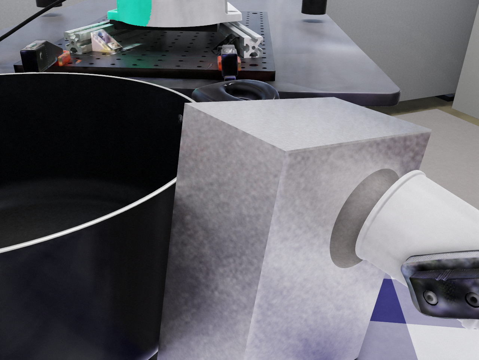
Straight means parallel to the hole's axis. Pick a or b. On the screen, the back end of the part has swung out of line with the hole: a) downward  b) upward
a

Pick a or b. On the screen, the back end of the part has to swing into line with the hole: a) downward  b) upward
b

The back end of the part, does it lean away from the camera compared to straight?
Yes

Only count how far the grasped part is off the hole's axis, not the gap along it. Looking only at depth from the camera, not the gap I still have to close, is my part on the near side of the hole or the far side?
It's on the far side.

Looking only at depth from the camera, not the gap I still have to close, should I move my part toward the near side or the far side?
Toward the near side.

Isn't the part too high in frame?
Yes

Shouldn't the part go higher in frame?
No
